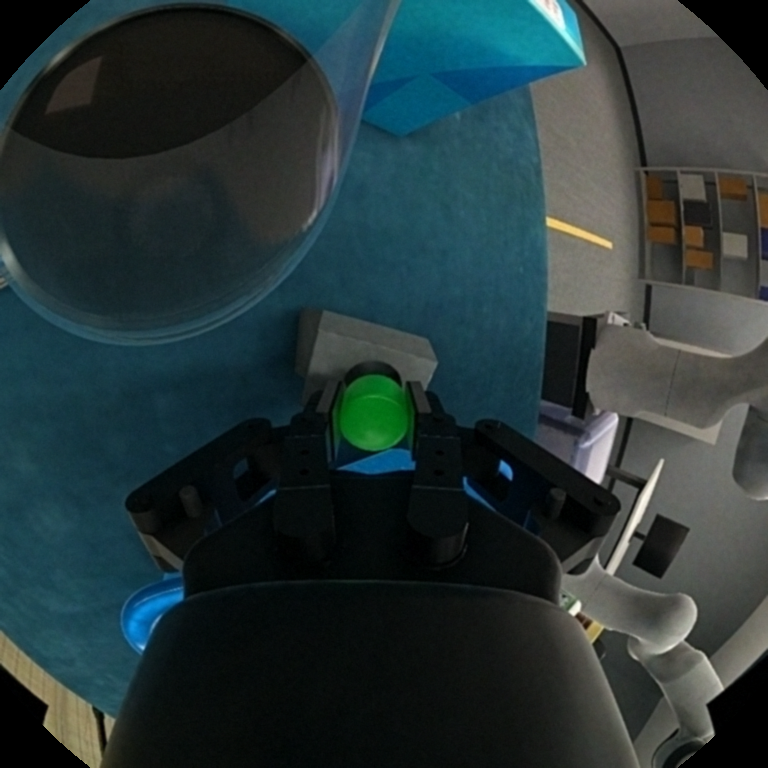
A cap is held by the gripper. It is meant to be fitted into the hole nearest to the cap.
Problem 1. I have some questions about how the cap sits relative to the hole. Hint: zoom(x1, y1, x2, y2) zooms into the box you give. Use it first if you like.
zoom(310, 330, 440, 460)
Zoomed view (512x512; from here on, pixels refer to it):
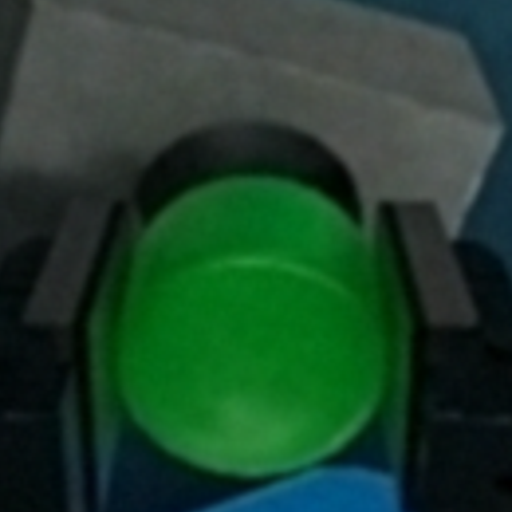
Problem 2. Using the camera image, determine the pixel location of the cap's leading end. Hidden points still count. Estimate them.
(253, 290)
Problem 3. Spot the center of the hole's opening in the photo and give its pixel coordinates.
(245, 224)
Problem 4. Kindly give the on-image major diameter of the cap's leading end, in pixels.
247 px
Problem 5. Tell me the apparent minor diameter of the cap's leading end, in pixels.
215 px
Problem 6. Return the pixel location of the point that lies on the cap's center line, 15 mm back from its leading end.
(251, 353)
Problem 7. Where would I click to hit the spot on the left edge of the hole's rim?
(127, 232)
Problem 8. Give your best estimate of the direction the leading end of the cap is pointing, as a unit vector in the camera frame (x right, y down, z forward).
[-0.01, -0.43, 0.90]
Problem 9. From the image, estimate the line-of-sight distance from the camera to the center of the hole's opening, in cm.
17.8 cm
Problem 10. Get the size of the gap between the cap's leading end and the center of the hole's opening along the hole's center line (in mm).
17.9 mm
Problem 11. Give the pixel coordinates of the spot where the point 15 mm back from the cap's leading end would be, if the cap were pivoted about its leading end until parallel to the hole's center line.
(259, 365)
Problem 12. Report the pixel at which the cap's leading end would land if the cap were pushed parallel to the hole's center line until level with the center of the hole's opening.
(247, 213)
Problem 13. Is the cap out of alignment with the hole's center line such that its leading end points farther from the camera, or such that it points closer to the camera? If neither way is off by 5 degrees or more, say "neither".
farther
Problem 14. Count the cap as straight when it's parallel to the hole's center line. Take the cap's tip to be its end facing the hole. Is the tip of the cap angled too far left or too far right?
Too far right
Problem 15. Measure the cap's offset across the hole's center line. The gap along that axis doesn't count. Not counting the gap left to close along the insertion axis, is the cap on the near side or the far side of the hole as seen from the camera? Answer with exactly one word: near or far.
near
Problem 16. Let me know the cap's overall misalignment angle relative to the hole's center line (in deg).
7 degrees
